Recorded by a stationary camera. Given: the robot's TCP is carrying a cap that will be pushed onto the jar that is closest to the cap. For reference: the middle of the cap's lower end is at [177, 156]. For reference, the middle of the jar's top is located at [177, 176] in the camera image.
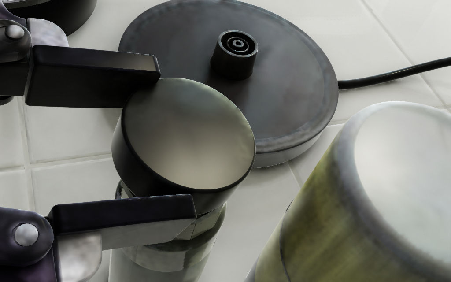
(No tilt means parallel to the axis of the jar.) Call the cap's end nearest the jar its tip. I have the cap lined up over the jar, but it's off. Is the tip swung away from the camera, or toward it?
Toward the camera.
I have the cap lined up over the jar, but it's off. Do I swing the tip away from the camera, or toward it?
Away from the camera.
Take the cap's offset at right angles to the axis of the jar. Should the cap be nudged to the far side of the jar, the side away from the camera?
Yes
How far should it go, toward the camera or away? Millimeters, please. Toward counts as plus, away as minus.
-1.1 mm
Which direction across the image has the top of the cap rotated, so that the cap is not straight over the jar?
Right
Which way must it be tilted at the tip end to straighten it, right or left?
right
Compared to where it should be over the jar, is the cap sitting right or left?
left
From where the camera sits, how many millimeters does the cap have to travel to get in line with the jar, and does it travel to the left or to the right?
1.5 mm, to the right
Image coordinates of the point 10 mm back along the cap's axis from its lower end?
[187, 137]
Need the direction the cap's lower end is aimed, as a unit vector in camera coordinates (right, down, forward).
[-0.39, 0.59, 0.71]
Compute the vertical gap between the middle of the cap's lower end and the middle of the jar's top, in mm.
13.0
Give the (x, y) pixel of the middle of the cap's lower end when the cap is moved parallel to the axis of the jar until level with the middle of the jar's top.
[172, 178]
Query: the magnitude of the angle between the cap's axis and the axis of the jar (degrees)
11
